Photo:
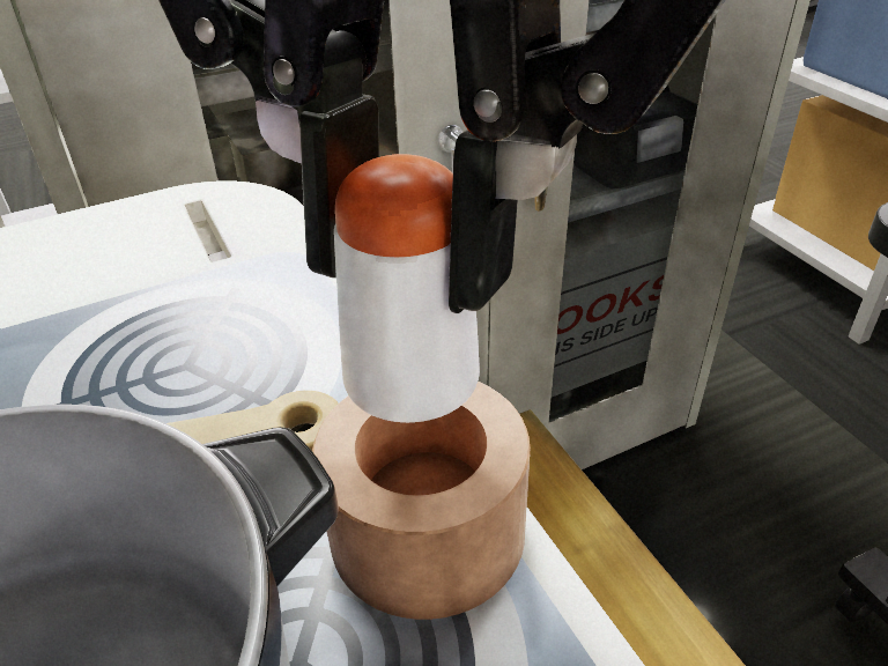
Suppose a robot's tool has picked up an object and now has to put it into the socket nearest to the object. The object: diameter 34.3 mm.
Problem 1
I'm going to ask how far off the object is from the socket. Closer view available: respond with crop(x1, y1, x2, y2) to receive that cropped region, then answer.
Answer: crop(160, 140, 670, 650)
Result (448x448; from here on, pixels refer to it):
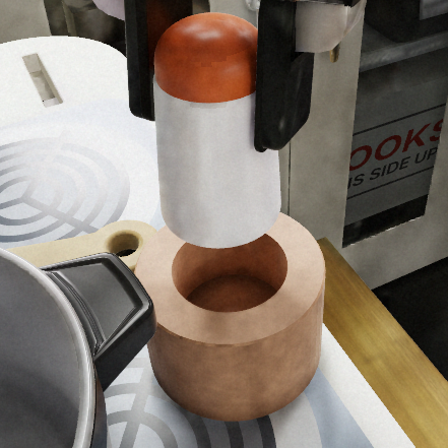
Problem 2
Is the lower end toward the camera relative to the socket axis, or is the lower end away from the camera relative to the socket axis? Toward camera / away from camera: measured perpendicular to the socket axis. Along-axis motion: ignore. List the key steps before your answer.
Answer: Lower end at (221, 209), socket at (229, 266)
Gap along the axis ≈ 19.7 mm
Pushed straight in, it lands at (225, 256)
Its miss has a component of 9.4 px away from the camera
Scale that way ≈ 2.4 px/mm
Offset = 9.4 / 2.4 = 3.9 mm
Final answer: Away
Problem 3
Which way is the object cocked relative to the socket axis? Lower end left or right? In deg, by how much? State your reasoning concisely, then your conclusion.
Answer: Lower end at (221, 209)
50 mm back along its center line: (211, 55)
If it were straight, that would be at (208, 56)
The difference has a component of 3.0 px right
At about 4.15 px/mm, that's 3.0 / 4.15 = 0.7 mm
Its back end leans asin(0.7 / 50) = 1° that way, so its lower end points left
Final answer: Left, 1°
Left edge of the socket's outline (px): (171, 271)
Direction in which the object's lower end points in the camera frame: [0.02, 0.78, 0.62]
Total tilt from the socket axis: 1°
